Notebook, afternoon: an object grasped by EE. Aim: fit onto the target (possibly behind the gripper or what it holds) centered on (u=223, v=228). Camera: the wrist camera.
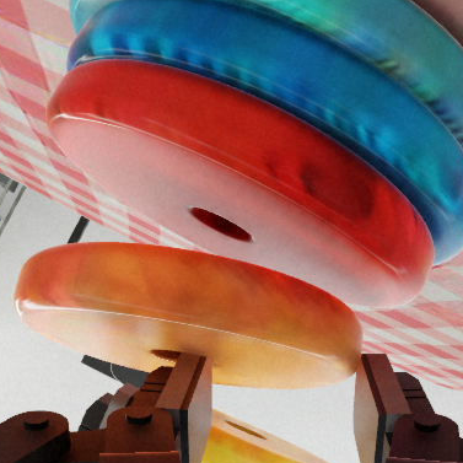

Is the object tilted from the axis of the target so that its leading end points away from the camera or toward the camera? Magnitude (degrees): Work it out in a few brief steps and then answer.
If it were straight, the object would be seen about 86° from end-on
It's seen about 75° from end-on
Its tail end leans 86 - 75 = 11° toward the camera, so its leading end points away from the camera
So: Away, 11 degrees
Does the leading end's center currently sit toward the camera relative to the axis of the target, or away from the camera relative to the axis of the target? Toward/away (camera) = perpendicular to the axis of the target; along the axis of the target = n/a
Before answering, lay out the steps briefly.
Leading end at (191,302), target at (223,228)
Gap along the axis ≈ 18.2 mm
Pushed straight on, it lands at (222,239)
Its miss has a component of 10.3 px away from the camera
Scale that way ≈ 0.74 px/mm
Offset = 10.3 / 0.74 = 13.9 mm
So: Away
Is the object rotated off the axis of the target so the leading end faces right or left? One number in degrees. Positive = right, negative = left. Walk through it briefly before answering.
Leading end at (191,302)
10 mm back along its center line: (185,339)
If it were straight, that would be at (175,337)
The difference has a component of 10.1 px right
At about 3.97 px/mm, that's 10.1 / 3.97 = 2.5 mm
Its tail end leans asin(2.5 / 10) = 14° that way, so its leading end points left
So: -14
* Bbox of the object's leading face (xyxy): [29, 237, 359, 343]
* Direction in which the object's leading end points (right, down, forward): [0.14, -0.89, 0.42]
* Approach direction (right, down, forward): [0.42, -0.87, 0.26]
